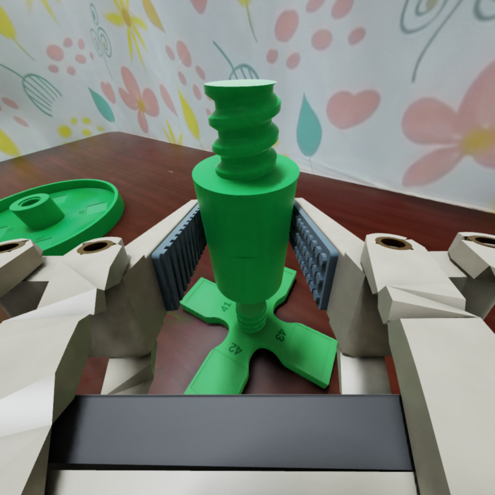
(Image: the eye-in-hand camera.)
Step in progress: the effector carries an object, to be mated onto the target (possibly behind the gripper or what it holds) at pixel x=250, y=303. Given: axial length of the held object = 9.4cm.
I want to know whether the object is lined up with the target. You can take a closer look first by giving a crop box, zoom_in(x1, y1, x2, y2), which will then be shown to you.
zoom_in(170, 140, 390, 360)
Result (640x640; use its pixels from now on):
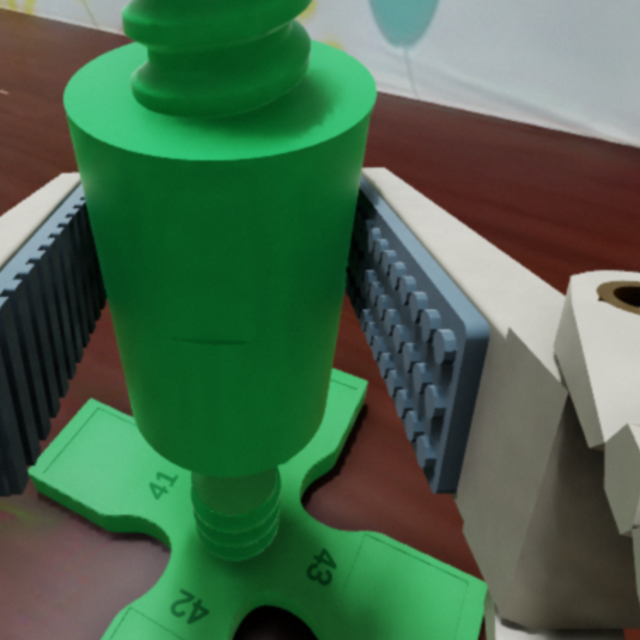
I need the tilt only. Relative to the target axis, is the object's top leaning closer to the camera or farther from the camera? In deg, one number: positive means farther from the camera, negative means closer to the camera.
+1
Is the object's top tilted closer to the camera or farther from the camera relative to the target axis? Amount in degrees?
1 degree farther
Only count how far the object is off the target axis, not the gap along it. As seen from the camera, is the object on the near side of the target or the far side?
far
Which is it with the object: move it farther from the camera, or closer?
Move it closer to the camera, 1.9 mm.
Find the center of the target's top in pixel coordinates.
[233, 474]
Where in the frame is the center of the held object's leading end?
[228, 389]
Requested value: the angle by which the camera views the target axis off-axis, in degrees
30
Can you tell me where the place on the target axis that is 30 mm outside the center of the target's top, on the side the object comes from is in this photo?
[228, 403]
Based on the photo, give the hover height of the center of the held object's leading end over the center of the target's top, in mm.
32.2
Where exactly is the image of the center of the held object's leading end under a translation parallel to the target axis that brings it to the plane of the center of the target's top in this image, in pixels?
[233, 467]
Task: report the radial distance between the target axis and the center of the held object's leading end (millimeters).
1.9
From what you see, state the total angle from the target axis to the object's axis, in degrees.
1
